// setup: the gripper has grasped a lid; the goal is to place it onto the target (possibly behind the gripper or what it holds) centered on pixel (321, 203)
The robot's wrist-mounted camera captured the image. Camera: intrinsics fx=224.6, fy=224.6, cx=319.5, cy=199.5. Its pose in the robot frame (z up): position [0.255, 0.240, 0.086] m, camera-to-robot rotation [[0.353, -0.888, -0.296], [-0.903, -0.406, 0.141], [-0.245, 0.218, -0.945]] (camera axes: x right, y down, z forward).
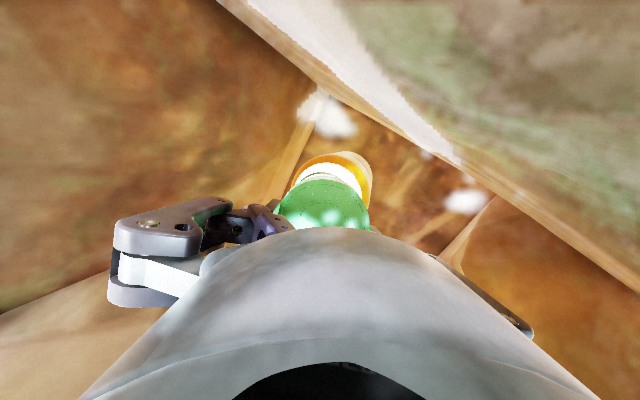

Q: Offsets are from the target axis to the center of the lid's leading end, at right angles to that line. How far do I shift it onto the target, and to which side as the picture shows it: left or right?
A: 9 mm to the left

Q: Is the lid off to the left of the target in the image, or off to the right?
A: It's off to the right.

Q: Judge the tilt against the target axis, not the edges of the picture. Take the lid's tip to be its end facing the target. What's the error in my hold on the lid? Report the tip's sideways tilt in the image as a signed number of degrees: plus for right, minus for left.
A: -13°

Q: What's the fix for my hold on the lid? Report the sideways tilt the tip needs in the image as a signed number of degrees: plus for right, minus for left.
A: 13°

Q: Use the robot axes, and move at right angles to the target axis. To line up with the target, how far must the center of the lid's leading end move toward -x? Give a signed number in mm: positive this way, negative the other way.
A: -1

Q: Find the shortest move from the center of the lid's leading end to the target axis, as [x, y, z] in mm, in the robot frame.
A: [0.8, 9.5, 0.0]

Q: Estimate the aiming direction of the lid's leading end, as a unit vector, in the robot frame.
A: [-0.07, 0.22, -0.97]

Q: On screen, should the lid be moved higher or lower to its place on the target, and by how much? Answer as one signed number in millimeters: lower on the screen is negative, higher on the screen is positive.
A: +4 mm

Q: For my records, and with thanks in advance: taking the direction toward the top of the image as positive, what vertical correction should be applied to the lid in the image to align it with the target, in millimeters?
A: +4 mm

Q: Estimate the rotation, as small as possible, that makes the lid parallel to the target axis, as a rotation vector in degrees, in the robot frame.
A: [-13, -4, 0]

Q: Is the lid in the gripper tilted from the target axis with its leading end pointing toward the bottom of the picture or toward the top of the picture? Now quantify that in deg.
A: Up, 1°

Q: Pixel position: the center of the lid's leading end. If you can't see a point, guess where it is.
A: (322, 218)

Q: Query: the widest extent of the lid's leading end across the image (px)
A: 86 px

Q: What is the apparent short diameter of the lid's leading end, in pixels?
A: 81 px

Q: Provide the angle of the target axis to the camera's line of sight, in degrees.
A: 19°

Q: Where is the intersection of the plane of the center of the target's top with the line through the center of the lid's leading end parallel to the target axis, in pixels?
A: (330, 208)

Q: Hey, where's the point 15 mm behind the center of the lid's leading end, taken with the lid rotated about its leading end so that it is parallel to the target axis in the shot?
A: (317, 224)

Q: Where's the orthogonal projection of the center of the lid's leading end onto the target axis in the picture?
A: (312, 212)

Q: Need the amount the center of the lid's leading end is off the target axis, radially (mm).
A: 10 mm
